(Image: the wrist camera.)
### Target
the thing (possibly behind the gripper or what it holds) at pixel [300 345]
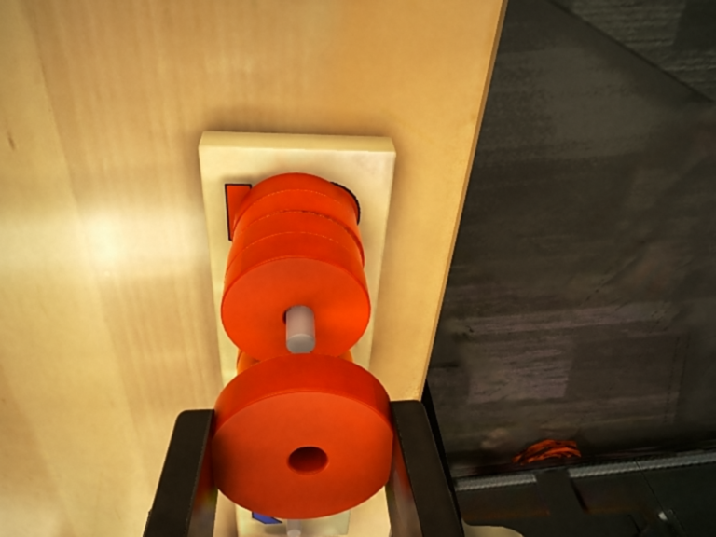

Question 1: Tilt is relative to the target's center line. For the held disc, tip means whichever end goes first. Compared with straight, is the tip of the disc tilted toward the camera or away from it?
The tip is tilted 6° away from the camera.

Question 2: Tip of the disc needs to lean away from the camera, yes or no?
No

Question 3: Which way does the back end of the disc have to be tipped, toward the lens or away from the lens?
Away from the lens

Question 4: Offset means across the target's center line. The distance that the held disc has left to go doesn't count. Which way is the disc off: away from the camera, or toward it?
away
